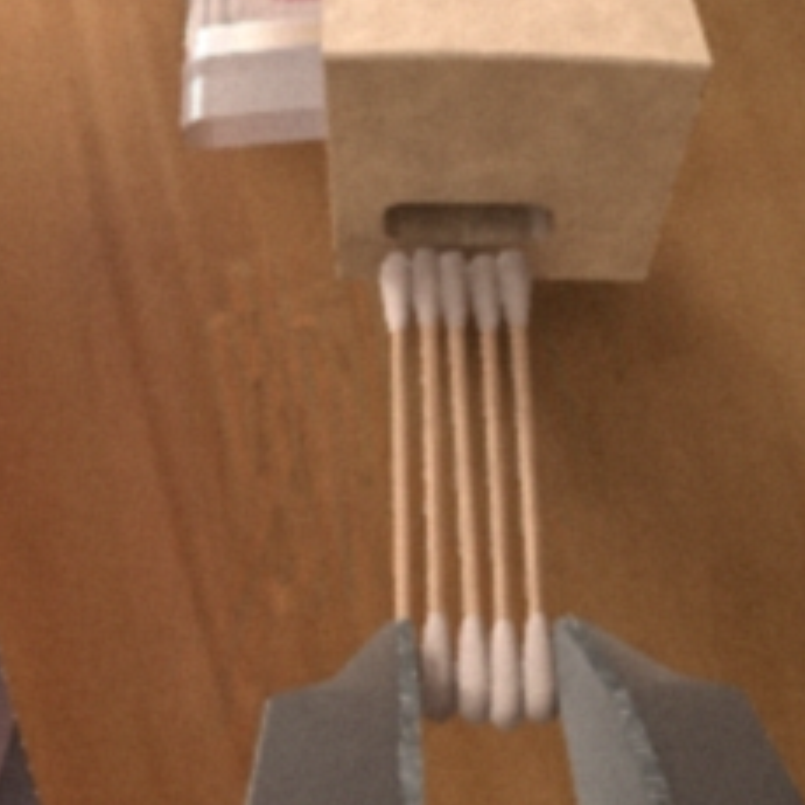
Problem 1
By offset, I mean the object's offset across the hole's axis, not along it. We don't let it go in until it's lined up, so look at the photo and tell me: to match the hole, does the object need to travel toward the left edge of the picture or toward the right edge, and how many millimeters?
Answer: Toward the right edge, 2.0 mm

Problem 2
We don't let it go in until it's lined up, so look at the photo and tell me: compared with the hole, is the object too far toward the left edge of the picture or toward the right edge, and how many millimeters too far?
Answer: Toward the left edge, 2.0 mm

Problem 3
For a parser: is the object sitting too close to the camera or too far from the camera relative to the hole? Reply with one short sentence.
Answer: It is too far from the camera.

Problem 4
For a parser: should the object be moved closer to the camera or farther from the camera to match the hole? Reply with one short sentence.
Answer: It should be moved closer to the camera.
